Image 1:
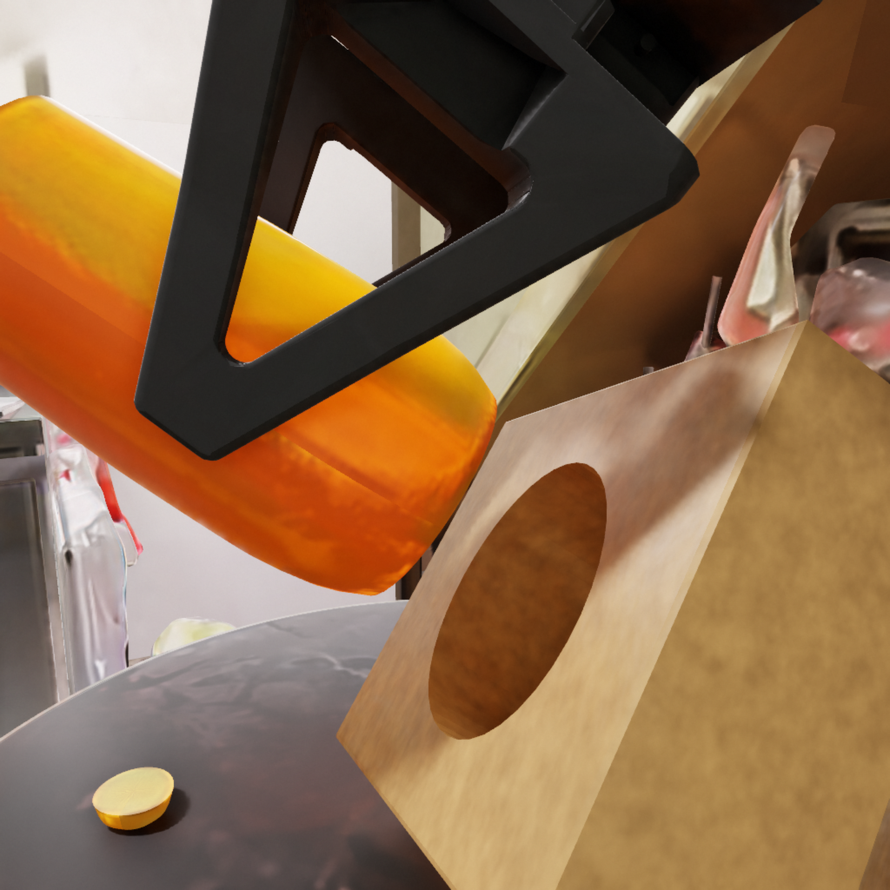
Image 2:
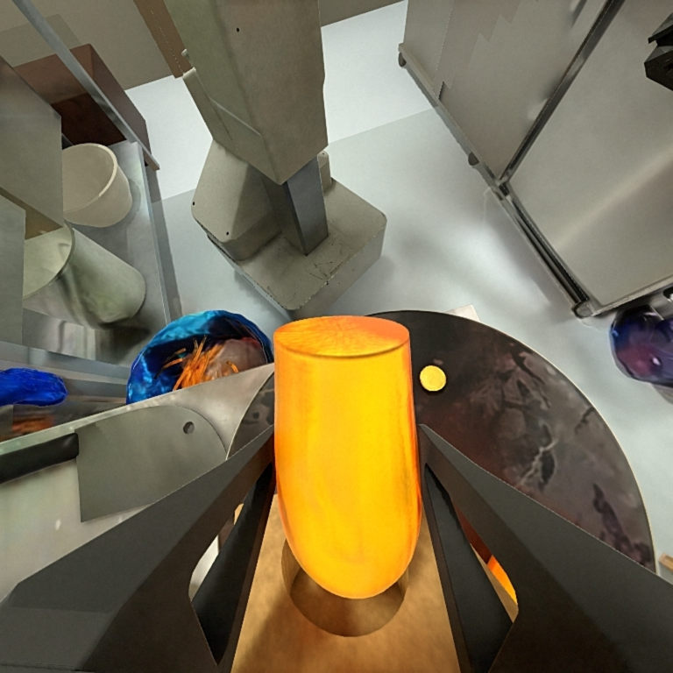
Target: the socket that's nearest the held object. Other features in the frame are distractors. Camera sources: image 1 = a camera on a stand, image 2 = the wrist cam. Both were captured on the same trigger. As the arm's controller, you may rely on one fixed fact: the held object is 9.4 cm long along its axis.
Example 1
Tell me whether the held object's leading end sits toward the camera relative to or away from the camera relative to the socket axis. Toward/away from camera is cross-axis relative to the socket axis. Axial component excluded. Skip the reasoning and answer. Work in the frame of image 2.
toward
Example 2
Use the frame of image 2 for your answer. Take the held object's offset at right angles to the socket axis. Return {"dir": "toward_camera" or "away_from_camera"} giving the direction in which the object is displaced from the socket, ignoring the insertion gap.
{"dir": "toward_camera"}
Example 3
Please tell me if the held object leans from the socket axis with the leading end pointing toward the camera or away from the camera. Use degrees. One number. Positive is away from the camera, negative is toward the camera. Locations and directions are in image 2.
+1
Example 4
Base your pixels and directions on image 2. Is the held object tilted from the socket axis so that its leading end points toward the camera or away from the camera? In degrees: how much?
away, 1°
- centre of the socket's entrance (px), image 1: (513, 590)
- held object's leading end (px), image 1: (430, 489)
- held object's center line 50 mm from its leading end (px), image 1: (207, 346)
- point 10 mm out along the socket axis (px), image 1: (472, 565)
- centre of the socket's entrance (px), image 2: (342, 554)
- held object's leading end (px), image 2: (349, 534)
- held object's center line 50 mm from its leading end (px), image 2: (345, 440)
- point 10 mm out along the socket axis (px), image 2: (342, 540)
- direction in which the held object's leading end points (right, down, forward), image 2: [0.05, 0.95, 0.30]
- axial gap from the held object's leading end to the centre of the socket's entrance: 24.8 mm
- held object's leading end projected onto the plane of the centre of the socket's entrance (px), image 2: (351, 572)
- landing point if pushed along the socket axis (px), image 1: (529, 552)
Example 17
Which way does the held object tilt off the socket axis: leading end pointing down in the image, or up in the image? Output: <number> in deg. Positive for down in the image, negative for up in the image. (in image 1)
+1
